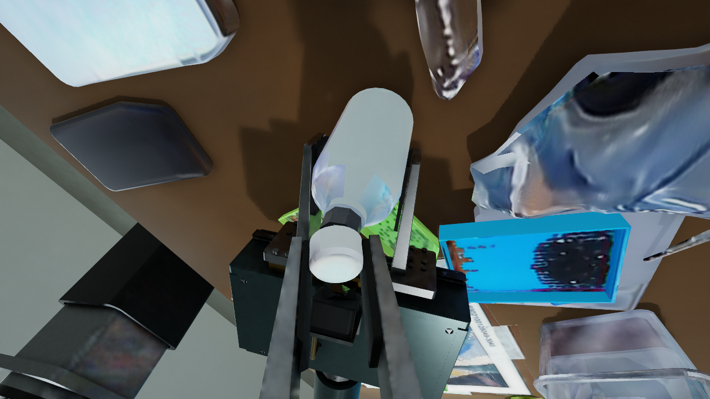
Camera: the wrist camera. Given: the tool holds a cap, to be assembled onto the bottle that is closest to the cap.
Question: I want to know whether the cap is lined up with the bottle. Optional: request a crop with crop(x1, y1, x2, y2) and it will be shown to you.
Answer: crop(280, 190, 380, 290)
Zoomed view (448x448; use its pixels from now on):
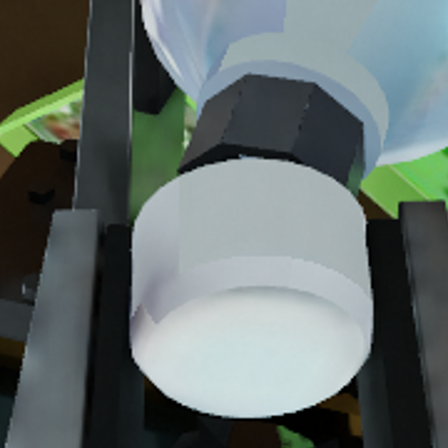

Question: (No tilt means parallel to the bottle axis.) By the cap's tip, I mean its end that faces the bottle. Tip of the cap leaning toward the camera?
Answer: No

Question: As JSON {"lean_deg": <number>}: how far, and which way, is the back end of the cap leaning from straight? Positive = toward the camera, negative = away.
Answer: {"lean_deg": 6}

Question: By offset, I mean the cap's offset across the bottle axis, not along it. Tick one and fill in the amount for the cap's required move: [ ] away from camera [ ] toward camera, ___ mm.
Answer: Toward camera, 1 mm

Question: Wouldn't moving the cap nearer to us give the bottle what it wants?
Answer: Yes

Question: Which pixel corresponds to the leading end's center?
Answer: (250,239)

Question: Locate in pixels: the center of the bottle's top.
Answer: (261,204)

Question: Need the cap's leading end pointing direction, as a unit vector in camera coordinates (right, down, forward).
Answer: [-0.08, -0.67, 0.74]

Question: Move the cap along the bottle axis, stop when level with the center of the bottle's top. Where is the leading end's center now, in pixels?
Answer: (260,212)

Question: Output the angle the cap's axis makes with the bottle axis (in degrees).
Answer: 18
